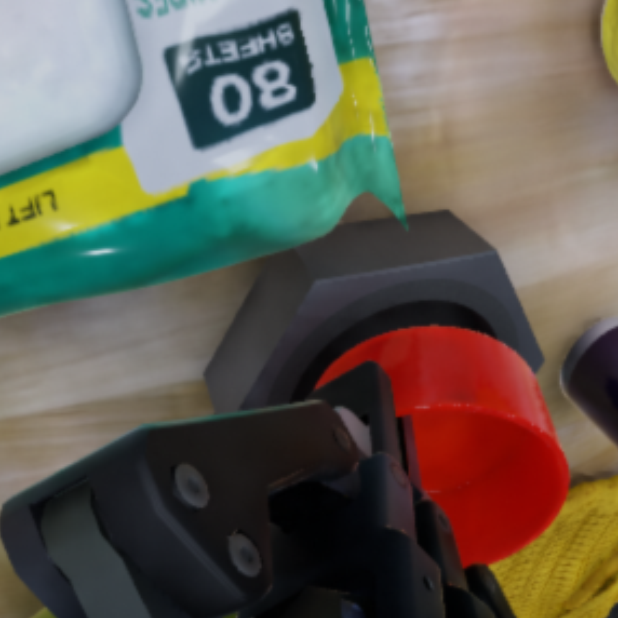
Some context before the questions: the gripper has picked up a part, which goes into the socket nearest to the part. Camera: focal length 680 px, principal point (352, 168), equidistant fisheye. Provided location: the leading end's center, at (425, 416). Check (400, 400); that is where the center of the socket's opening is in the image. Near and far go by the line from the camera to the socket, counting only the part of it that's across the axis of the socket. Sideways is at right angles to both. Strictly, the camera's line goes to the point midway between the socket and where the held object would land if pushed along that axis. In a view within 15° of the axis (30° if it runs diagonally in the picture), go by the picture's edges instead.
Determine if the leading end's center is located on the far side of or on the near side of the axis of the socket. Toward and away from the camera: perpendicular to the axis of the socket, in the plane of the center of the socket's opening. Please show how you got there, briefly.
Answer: Leading end at (425, 416), socket at (400, 400)
Gap along the axis ≈ 18.9 mm
Pushed straight in, it lands at (399, 380)
Its miss has a component of 16.6 px to the near side
Scale that way ≈ 2.07 px/mm
Offset = 16.6 / 2.07 = 8.0 mm
=> Near side
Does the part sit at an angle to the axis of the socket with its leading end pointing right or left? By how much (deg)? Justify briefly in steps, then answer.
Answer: Leading end at (425, 416)
30 mm back along its center line: (432, 490)
If it were straight, that would be at (472, 482)
The difference has a component of 37.2 px left
At about 3.69 px/mm, that's 37.2 / 3.69 = 10.1 mm
Its back end leans asin(10.1 / 30) = 20° that way, so its leading end points right
=> 20 deg right
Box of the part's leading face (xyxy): [308, 323, 539, 490]
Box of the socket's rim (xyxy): [286, 300, 500, 483]
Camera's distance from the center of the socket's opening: 22.9 cm
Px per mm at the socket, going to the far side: 2.0
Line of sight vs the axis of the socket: 47 deg
